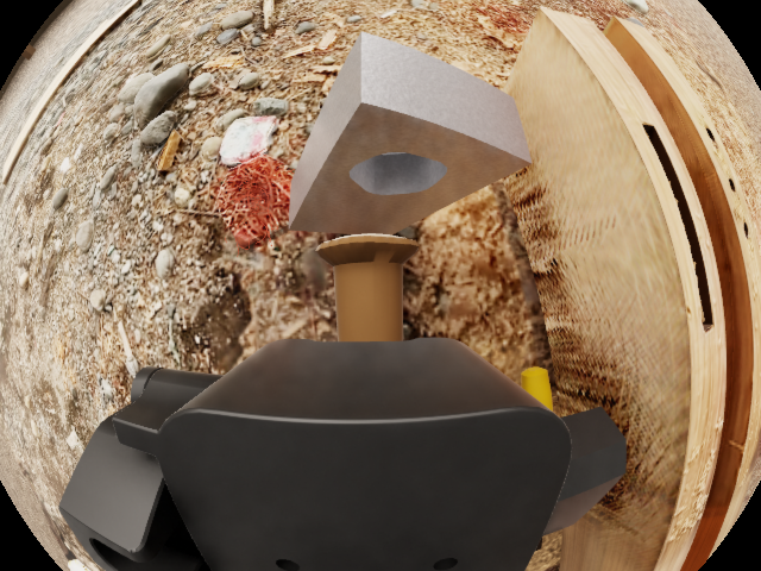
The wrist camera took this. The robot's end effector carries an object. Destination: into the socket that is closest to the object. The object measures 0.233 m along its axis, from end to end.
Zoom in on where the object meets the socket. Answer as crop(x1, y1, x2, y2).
crop(240, 140, 500, 400)
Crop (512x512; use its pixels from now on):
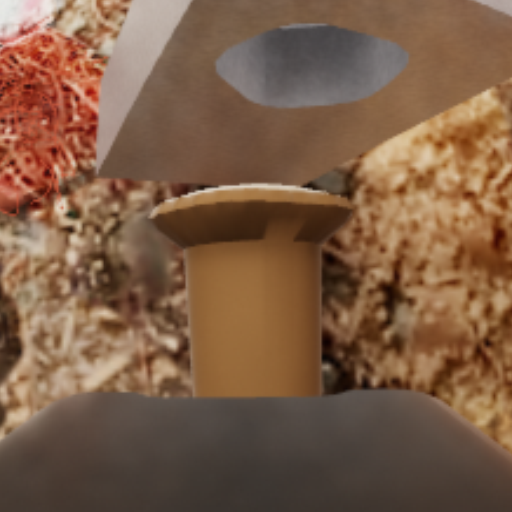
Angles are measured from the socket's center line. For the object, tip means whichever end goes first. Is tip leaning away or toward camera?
toward
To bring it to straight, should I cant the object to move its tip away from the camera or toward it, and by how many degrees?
Tip away from the camera, 3°
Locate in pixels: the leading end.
(250, 193)
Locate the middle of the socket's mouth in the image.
(312, 71)
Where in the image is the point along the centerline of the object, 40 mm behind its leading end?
(255, 344)
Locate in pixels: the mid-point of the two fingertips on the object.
(252, 454)
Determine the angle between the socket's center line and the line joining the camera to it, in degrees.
63 degrees
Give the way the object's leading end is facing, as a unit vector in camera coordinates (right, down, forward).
[-0.04, -1.00, 0.04]
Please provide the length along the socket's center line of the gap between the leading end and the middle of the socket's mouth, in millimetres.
36 mm
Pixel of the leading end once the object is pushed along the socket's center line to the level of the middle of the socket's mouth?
(247, 72)
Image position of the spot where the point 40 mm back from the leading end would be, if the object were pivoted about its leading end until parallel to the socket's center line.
(255, 345)
